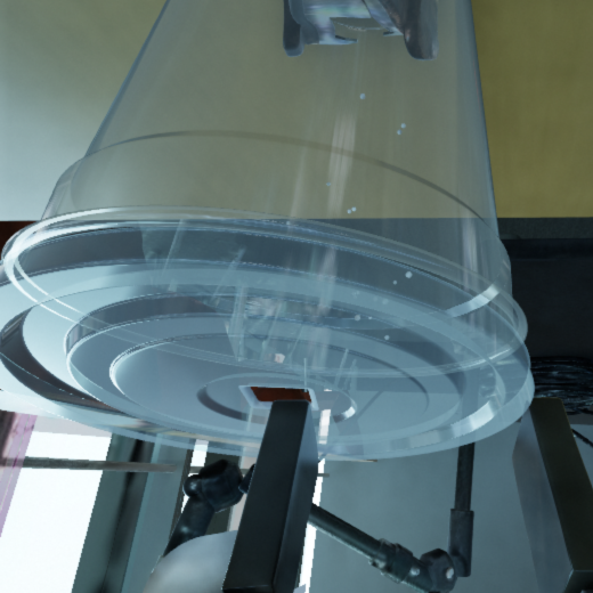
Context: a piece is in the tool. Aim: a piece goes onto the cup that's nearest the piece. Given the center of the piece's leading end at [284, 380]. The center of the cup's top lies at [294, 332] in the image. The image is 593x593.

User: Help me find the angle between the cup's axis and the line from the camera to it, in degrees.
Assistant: 75
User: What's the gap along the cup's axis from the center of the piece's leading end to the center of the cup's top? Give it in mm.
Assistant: 10.0 mm
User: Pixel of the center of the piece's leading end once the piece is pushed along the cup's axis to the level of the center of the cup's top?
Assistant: [291, 332]
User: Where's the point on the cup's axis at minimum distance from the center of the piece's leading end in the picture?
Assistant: [287, 380]
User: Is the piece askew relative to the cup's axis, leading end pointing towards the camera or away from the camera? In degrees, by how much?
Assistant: 11° away
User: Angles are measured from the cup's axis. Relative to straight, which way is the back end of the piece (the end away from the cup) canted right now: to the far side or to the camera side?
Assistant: Camera side
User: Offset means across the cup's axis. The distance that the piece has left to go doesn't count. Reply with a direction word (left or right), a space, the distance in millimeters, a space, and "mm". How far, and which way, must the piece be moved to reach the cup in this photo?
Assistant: right 0.6 mm
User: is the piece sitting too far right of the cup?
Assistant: no
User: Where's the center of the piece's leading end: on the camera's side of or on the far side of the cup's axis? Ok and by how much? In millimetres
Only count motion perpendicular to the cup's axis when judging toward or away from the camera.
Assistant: 0.4 mm to the far side
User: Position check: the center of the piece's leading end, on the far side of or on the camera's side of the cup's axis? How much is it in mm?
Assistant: 0.4 mm to the far side
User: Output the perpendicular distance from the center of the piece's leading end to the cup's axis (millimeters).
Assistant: 0.7
